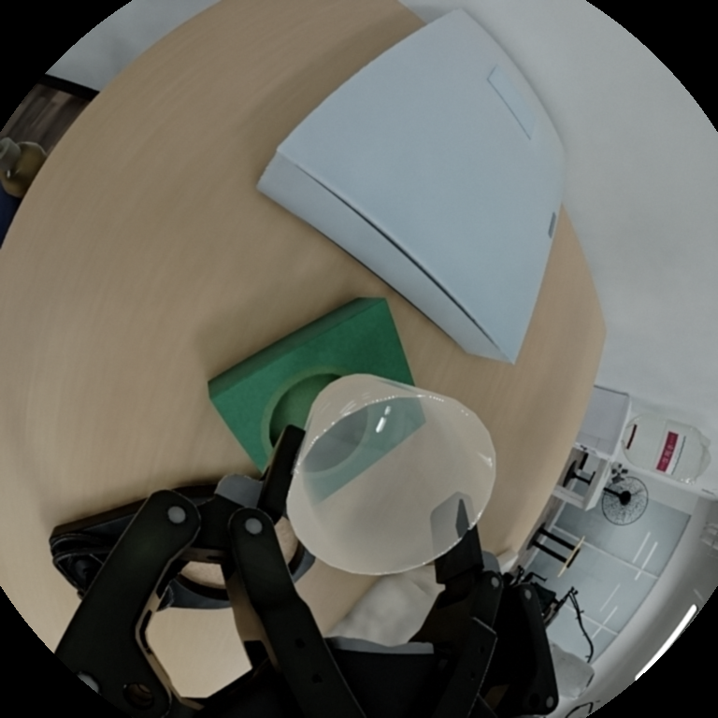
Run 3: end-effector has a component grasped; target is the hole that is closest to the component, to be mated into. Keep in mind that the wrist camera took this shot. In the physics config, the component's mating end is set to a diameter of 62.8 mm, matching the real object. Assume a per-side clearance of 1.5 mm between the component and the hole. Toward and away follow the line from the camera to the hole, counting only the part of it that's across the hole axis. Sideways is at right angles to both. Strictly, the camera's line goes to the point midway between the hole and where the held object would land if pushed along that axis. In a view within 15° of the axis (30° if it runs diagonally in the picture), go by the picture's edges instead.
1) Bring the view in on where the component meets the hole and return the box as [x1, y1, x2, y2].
[220, 250, 560, 590]
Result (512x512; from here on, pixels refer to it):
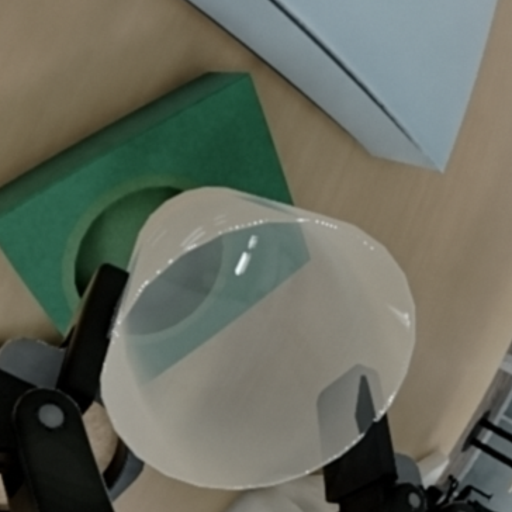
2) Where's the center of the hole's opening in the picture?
(153, 265)
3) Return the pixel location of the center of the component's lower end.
(210, 263)
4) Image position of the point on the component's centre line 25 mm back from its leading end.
(223, 287)
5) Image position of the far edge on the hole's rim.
(202, 303)
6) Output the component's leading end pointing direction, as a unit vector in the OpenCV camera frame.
[-0.17, -0.10, 0.98]
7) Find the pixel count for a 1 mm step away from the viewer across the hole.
2.1
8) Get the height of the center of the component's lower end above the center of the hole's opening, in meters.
0.018
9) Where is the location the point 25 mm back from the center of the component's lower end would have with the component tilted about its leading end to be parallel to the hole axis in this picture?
(248, 290)
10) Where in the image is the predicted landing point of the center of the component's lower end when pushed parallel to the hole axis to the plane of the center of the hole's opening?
(189, 248)
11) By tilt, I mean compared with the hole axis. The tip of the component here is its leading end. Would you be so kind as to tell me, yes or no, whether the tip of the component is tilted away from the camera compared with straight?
Yes
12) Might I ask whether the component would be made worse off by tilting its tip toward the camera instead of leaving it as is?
No
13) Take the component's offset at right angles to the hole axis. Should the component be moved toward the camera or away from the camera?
toward the camera
